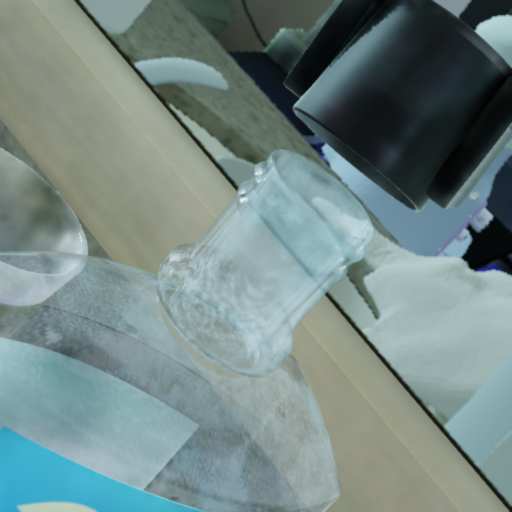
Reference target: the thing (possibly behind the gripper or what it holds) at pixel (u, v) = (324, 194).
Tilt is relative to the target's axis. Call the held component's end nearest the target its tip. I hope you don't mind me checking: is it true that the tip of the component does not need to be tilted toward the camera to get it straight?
Yes
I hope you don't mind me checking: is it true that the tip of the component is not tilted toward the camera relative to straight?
No
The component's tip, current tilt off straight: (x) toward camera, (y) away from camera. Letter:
x
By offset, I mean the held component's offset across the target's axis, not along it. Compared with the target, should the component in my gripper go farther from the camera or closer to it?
It should go closer to the camera.
